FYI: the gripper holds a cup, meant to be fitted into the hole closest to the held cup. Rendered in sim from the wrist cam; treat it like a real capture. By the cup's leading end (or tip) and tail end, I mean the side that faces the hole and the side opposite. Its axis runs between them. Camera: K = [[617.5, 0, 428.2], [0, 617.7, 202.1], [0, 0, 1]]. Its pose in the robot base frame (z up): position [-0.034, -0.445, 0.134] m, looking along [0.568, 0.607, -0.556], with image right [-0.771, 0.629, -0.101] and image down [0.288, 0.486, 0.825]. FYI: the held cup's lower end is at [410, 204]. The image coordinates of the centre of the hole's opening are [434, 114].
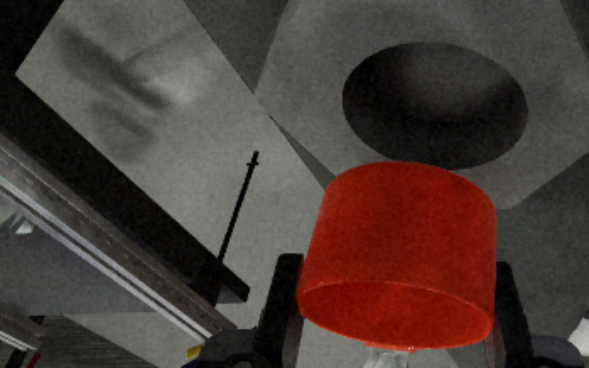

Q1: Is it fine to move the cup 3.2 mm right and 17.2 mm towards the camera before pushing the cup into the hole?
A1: No. Tilt the cup's tail end 4° towards the camera, pivoting on its leading end. Then make that move, and push it straight in.
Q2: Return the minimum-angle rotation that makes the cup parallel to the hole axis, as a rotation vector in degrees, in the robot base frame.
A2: [3, -3, 0]
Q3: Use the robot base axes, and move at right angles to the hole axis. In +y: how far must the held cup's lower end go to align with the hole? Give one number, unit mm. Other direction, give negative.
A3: -10.0
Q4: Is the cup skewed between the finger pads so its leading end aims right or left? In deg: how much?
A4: right, 7°
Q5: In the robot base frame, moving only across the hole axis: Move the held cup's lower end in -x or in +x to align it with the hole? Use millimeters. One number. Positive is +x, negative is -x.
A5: -14.4
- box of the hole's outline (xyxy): [342, 42, 527, 170]
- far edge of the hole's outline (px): [426, 169]
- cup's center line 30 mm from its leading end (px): [397, 300]
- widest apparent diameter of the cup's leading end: 168 px
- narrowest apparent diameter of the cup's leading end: 82 px
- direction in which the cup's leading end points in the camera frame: [0.11, -0.87, 0.49]
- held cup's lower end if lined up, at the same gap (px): [426, 171]
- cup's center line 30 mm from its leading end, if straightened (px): [397, 297]
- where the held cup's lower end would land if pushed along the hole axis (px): [418, 149]
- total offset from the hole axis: 17.5 mm
